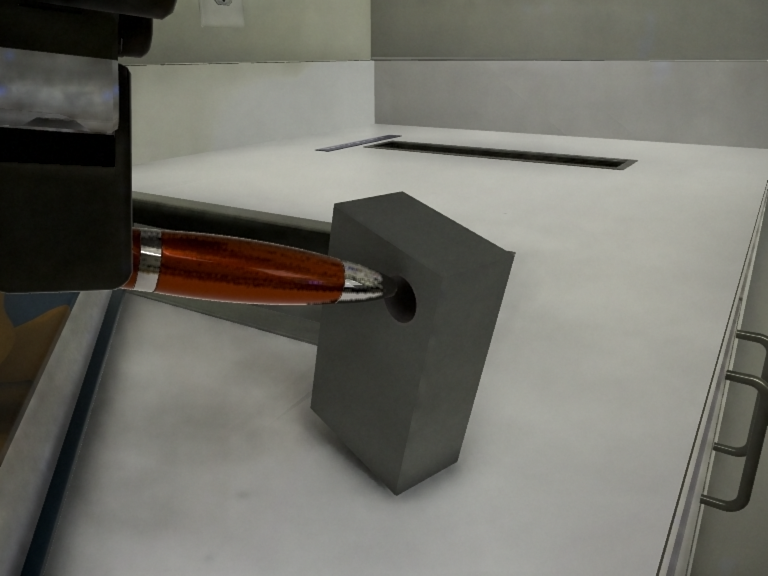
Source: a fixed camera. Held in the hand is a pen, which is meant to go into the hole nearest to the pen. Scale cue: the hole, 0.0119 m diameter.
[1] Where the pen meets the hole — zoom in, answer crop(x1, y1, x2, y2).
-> crop(240, 200, 470, 430)
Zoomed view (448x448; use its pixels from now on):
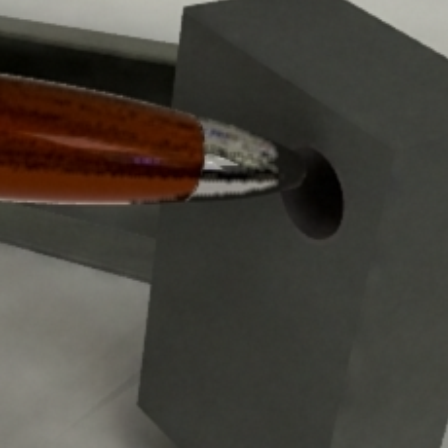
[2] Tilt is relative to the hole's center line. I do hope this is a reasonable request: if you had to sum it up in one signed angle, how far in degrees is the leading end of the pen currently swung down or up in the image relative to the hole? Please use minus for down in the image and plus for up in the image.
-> -19.8°
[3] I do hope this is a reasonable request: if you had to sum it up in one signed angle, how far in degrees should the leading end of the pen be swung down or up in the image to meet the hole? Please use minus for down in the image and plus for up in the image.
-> +19.8°
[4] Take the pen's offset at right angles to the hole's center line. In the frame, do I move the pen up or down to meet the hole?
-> down
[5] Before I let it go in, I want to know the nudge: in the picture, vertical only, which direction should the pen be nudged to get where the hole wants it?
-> Down
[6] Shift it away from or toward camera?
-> Away
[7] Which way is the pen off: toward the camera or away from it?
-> Toward the camera, 3.4 mm.
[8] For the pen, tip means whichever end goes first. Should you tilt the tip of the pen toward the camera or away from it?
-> away
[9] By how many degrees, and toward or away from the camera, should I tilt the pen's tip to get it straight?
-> 5.8 degrees, away from the camera.
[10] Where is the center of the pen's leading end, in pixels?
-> (299, 171)
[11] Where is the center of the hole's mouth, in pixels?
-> (310, 193)
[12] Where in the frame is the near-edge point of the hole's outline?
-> (340, 184)
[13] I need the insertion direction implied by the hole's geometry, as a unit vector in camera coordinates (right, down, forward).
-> [0.76, -0.23, 0.61]
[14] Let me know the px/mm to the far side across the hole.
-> 5.1
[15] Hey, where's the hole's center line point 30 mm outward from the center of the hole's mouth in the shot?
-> (104, 258)
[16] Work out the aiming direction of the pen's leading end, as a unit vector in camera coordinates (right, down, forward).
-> [0.87, 0.09, 0.49]
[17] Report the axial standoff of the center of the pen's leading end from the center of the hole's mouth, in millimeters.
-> 3.3 mm
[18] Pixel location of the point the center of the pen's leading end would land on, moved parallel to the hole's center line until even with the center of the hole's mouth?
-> (320, 164)
